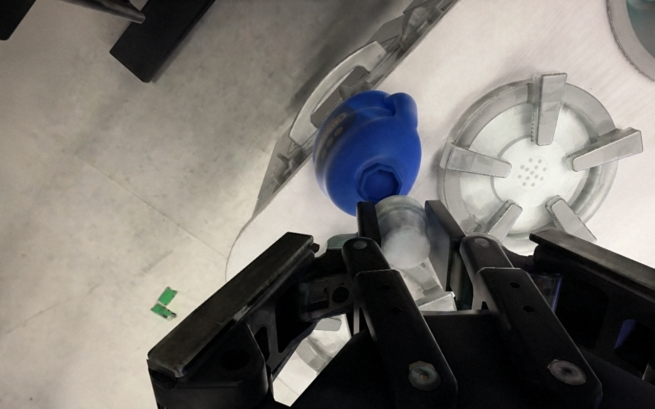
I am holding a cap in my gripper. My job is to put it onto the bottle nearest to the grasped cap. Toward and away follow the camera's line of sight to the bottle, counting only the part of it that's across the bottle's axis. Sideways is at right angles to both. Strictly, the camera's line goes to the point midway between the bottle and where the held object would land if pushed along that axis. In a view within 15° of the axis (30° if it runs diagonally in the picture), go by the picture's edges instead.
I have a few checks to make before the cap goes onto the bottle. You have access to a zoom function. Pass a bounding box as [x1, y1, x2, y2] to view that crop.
[320, 120, 480, 280]
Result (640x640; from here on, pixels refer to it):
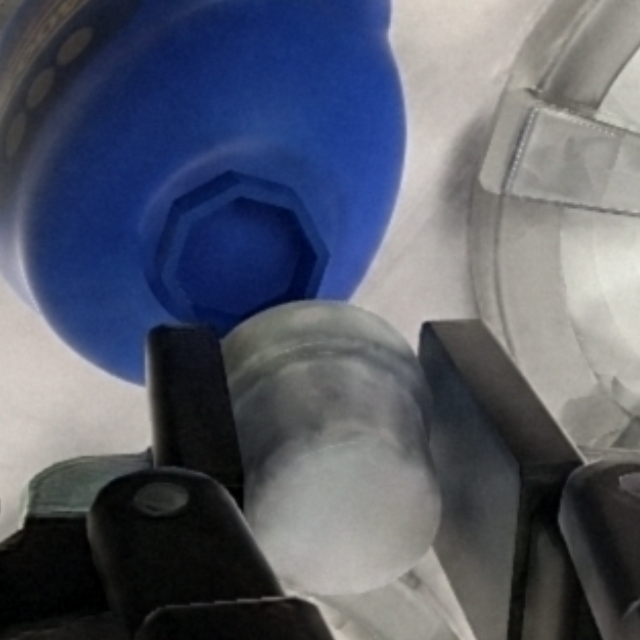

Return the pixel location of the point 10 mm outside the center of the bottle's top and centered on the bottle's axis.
(262, 294)

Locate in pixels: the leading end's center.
(308, 397)

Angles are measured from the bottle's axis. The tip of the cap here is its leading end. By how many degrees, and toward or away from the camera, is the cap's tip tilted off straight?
5.2 degrees, toward the camera.

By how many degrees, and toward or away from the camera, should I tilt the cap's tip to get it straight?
5.2 degrees, away from the camera.

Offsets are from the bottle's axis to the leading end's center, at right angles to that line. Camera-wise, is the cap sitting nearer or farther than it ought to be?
farther

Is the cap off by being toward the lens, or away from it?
Away from the lens, 11 mm.

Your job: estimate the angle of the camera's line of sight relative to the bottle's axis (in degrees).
20.4

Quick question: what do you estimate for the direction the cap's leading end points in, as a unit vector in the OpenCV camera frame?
[0.00, -0.47, 0.88]

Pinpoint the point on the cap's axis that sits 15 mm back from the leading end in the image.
(331, 471)

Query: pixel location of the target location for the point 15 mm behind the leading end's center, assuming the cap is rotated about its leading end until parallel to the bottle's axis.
(341, 452)

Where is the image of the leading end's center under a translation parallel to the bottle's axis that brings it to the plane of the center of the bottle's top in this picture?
(281, 351)

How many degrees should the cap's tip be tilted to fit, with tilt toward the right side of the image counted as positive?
-7.0°

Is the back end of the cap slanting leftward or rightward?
It slants leftward.

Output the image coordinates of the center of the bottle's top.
(245, 266)

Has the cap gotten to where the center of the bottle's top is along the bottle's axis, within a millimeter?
No

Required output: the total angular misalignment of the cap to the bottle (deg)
8.7
